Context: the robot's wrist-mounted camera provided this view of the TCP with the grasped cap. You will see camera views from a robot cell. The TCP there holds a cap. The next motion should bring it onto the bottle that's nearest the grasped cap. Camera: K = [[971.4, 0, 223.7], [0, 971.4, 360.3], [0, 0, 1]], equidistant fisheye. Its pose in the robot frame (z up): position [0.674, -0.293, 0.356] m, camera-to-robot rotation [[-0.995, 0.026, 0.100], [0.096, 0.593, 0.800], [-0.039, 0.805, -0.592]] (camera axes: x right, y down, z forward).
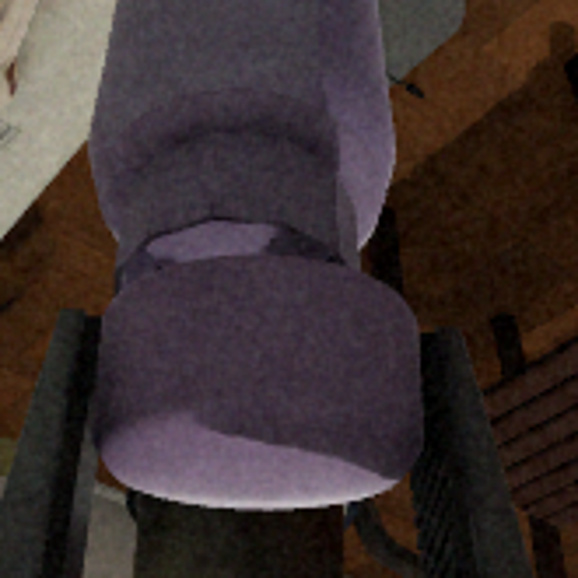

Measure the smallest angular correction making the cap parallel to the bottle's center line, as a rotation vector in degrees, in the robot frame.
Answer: [14, -1, 0]

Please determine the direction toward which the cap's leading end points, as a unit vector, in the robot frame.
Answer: [-0.01, -0.24, -0.97]

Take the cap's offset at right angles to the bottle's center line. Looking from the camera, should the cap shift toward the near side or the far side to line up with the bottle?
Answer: Far side

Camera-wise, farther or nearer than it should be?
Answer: Nearer

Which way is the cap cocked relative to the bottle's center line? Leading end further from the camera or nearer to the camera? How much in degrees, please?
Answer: Nearer, 14°

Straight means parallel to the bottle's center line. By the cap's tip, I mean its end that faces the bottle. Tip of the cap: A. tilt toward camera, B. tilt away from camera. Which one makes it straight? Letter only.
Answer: B

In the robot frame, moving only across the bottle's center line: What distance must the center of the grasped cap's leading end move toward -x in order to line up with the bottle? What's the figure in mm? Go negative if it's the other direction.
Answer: -5.8

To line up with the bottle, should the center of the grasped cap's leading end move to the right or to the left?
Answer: Left

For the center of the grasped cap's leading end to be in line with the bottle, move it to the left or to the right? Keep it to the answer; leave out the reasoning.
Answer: Left

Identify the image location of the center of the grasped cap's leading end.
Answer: (259, 327)

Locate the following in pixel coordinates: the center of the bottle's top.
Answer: (235, 303)

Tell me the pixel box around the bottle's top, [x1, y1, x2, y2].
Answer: [113, 216, 359, 375]

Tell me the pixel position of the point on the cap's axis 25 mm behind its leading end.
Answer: (257, 463)

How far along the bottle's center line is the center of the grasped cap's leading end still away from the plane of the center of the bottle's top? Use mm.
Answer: 16.0 mm

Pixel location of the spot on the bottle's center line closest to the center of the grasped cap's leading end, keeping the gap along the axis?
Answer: (233, 369)

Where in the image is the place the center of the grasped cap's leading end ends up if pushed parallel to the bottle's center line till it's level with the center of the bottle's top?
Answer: (260, 260)

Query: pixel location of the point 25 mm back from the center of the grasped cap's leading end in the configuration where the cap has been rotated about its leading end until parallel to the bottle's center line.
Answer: (256, 448)
